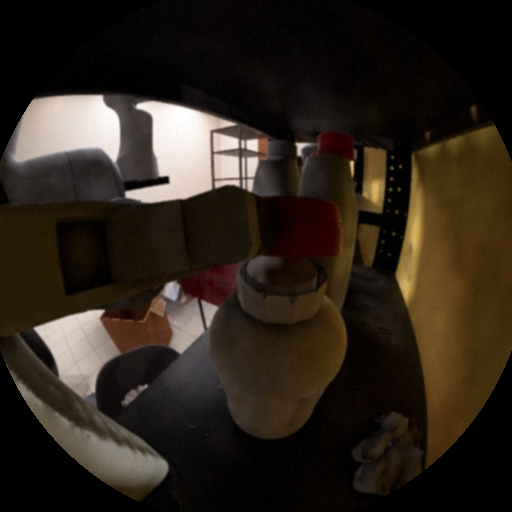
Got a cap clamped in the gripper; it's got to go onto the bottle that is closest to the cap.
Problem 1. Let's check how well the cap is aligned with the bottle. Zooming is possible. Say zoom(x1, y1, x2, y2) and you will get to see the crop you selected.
zoom(190, 140, 380, 330)
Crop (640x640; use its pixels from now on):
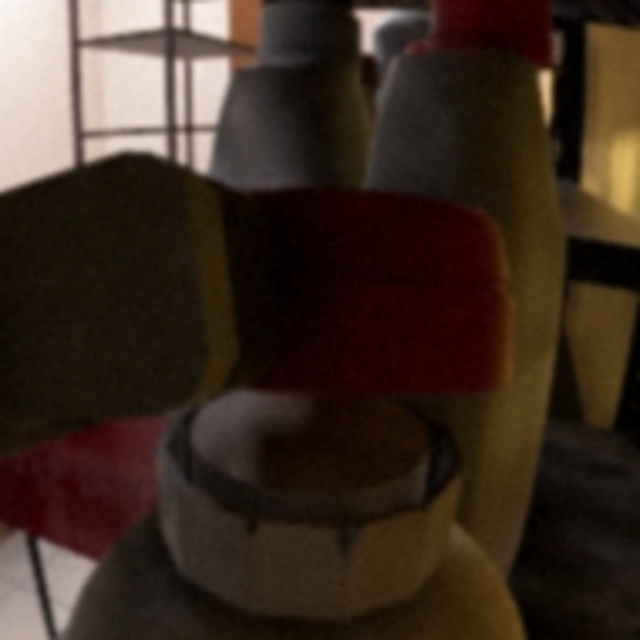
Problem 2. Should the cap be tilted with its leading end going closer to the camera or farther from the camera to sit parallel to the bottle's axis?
farther
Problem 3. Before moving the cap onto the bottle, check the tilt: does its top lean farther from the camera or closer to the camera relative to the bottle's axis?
farther
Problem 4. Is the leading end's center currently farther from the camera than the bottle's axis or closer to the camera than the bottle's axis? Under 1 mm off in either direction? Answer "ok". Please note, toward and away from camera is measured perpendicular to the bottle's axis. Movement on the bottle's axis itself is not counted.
closer
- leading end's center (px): (323, 368)
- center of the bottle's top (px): (310, 428)
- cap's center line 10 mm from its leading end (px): (326, 285)
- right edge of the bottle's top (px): (429, 433)
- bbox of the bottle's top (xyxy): [192, 382, 429, 492]
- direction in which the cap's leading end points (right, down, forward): [-0.02, 0.99, 0.15]
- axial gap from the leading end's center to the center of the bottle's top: 9.2 mm
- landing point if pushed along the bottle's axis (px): (319, 436)
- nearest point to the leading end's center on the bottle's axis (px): (313, 361)
